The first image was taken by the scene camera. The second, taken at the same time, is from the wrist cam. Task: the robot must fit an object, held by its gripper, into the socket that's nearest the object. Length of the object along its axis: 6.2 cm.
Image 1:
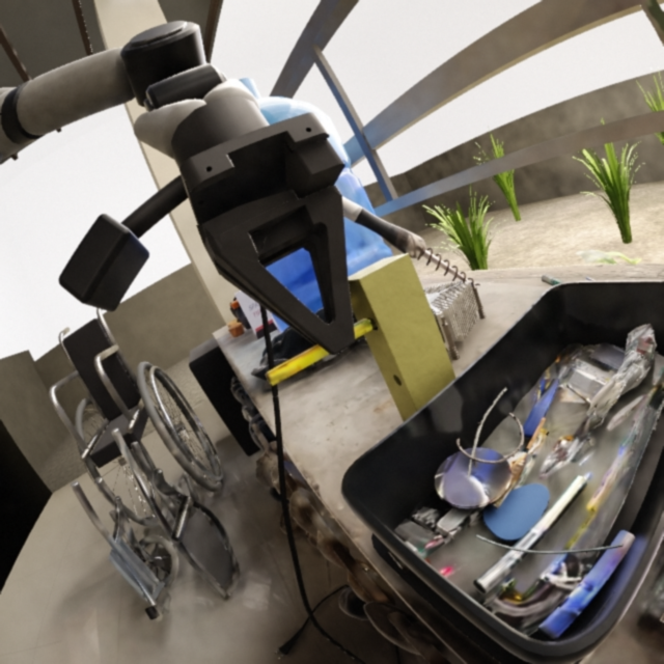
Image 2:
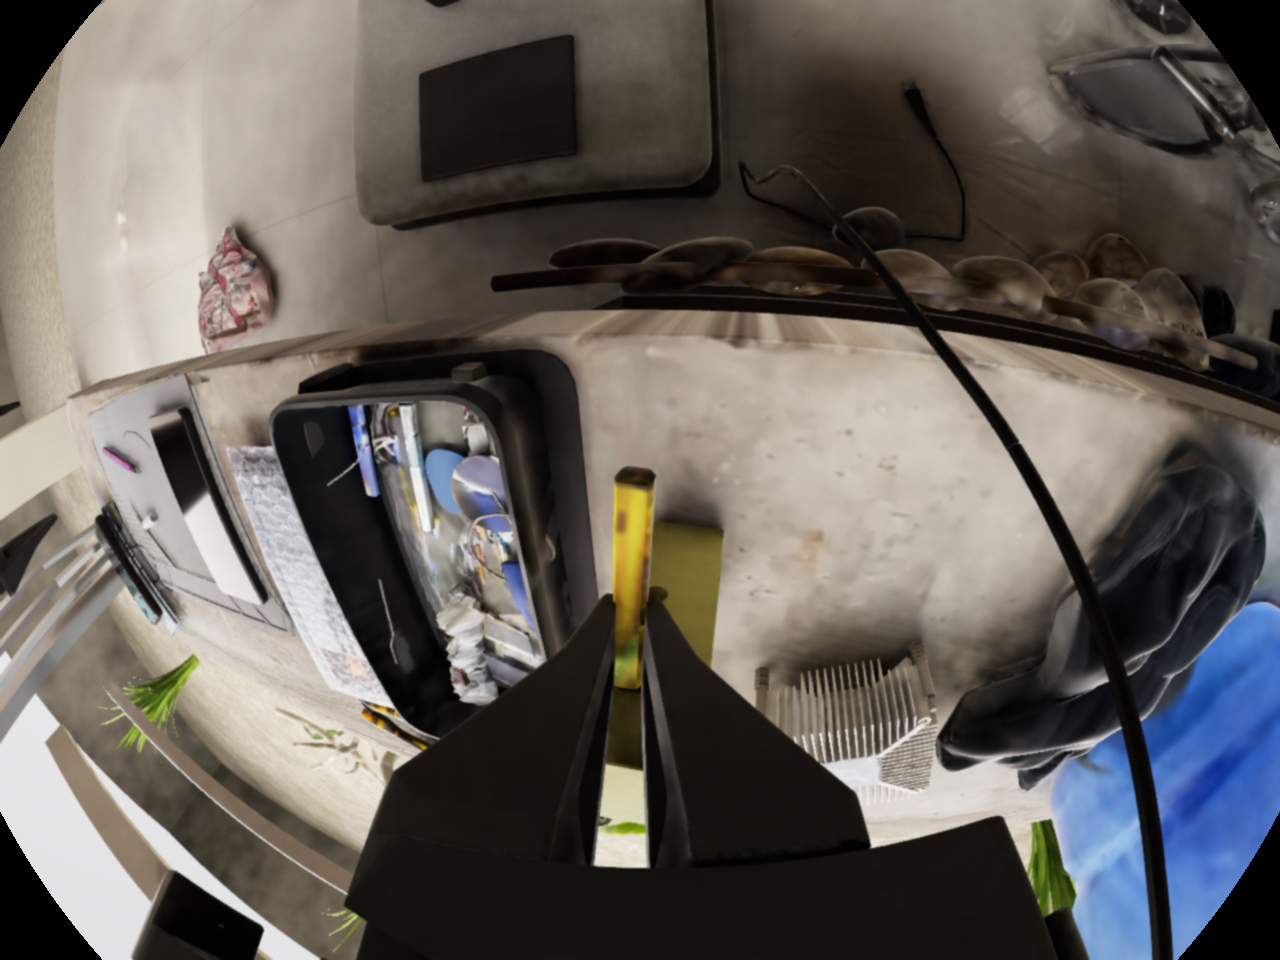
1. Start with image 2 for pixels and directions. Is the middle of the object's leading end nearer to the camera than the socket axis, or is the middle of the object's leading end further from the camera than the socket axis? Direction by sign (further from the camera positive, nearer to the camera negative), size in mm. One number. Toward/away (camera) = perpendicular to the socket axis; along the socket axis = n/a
-1.6
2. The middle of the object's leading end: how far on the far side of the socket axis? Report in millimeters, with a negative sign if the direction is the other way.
-1.6
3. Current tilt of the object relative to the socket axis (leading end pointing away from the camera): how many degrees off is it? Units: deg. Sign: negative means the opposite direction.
1
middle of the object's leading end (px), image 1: (369, 323)
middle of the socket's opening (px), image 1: (372, 324)
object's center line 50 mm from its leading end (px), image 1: (287, 368)
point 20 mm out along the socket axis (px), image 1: (342, 342)
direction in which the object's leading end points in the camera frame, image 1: [0.85, -0.47, 0.25]
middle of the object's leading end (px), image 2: (627, 681)
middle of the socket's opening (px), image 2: (633, 681)
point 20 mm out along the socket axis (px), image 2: (635, 629)
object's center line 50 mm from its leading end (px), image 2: (633, 524)
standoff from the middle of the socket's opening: 2.0 mm
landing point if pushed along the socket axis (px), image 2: (627, 685)
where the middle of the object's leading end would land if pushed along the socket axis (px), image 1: (372, 321)
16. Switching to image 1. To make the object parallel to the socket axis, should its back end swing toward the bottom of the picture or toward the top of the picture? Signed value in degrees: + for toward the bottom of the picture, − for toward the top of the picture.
1
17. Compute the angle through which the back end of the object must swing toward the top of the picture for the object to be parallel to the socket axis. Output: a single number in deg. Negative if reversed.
-1
